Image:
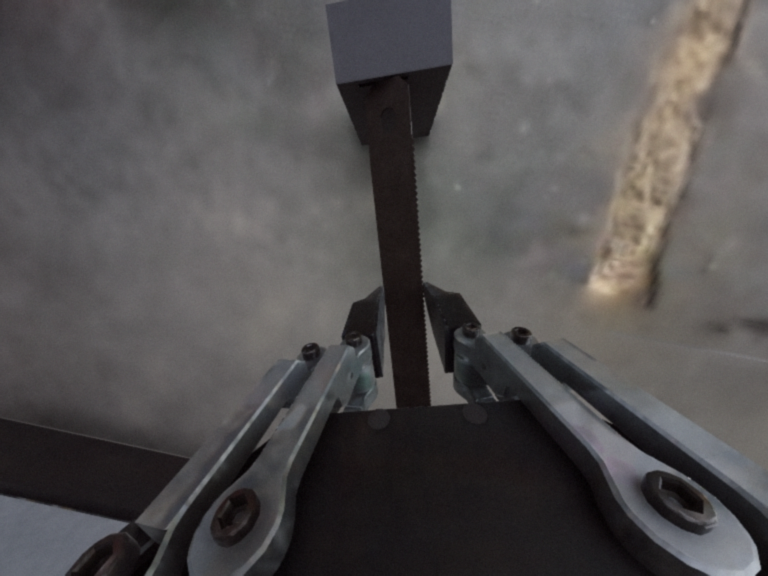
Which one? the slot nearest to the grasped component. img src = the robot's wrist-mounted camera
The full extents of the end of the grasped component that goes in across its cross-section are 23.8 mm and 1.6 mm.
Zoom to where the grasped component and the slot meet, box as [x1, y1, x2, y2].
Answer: [290, 30, 510, 250]
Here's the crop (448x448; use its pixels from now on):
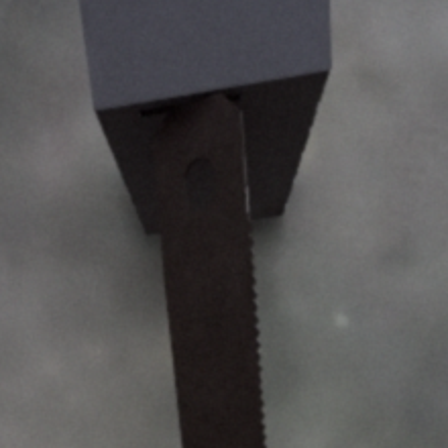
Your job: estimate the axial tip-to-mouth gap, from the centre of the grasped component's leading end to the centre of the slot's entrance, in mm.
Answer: 0.3 mm
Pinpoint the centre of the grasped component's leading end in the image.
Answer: (193, 105)
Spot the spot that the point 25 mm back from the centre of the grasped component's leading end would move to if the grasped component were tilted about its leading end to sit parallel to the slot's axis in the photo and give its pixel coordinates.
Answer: (204, 221)
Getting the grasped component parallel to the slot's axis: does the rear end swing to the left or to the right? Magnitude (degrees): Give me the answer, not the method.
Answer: 0°
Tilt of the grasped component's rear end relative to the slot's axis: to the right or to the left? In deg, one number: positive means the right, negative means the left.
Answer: 0
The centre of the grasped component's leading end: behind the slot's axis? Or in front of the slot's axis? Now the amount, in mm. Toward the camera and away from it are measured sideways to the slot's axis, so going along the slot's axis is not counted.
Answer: In front, 0.4 mm
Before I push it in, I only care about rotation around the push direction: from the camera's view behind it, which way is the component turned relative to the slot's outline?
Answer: Counterclockwise
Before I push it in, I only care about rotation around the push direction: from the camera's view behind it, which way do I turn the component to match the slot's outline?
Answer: Clockwise
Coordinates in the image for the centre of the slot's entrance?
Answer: (190, 105)
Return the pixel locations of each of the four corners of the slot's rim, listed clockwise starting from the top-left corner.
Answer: (138, 110), (241, 92), (241, 100), (140, 117)
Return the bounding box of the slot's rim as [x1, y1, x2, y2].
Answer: [138, 92, 241, 117]
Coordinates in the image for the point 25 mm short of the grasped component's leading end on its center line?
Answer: (203, 221)
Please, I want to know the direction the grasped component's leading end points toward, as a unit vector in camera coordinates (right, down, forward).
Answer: [-0.10, -0.97, -0.24]
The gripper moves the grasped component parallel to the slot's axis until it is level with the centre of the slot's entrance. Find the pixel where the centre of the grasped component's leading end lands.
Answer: (193, 103)
